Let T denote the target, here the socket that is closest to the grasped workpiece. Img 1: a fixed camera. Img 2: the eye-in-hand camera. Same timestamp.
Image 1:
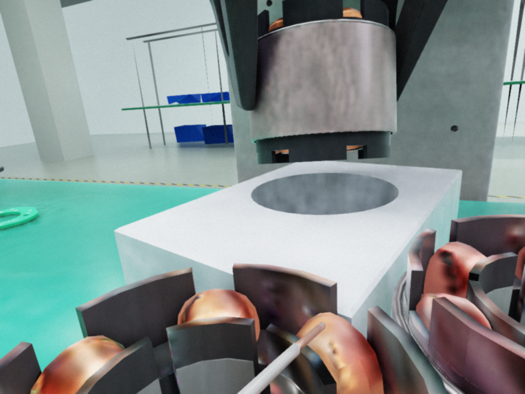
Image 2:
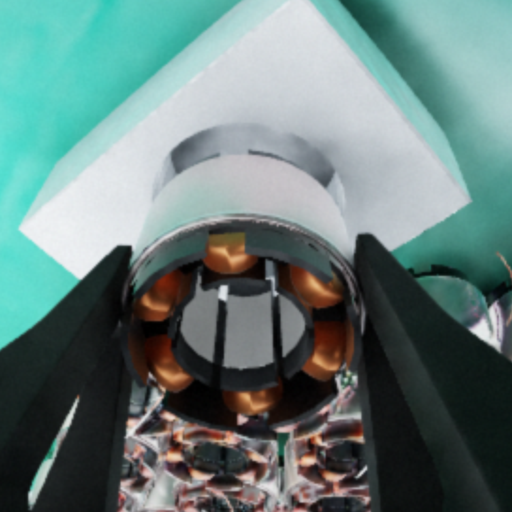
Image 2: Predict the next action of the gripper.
Swing the grasped workpiece's back end 2 deg left and 11 deg farther from the camera, pivoting on its leading end. Then guide it straight in.
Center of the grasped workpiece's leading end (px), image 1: [321, 161]
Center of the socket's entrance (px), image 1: [321, 189]
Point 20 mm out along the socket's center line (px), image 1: [320, 127]
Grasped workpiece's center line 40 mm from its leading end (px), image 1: [317, 29]
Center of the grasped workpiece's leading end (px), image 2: [244, 234]
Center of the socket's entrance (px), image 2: [247, 208]
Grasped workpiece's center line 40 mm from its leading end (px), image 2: [240, 347]
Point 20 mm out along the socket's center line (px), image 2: [241, 265]
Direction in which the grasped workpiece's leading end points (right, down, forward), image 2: [0.01, -0.34, 0.94]
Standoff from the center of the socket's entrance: 9.5 mm
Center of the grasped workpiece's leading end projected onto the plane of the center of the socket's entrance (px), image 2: [247, 208]
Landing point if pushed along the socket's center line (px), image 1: [322, 189]
